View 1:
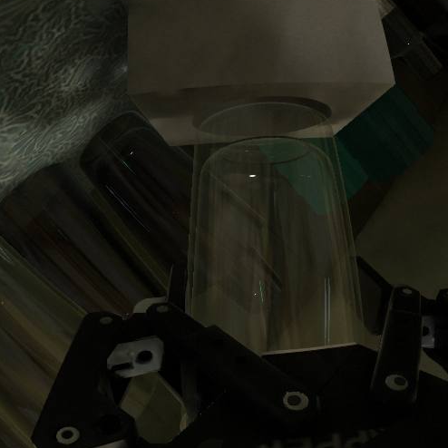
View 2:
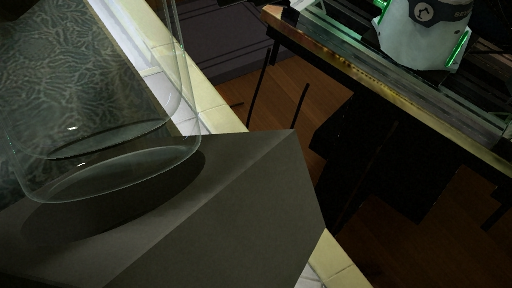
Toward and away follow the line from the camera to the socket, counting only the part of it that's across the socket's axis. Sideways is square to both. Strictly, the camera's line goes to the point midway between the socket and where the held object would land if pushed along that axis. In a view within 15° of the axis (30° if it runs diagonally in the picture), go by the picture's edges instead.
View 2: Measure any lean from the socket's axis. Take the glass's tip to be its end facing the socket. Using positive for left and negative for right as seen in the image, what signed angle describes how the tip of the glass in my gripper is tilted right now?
5°
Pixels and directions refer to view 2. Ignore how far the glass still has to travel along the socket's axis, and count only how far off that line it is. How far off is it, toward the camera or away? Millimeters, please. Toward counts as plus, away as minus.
-3 mm
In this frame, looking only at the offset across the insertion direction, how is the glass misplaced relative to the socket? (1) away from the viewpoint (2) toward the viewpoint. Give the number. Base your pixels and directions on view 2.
1
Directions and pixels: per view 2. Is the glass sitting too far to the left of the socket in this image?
No
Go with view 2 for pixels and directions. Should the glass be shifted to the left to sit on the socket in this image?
Yes
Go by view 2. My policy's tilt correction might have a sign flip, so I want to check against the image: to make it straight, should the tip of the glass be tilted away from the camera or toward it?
The tip should be tilted away from the camera.
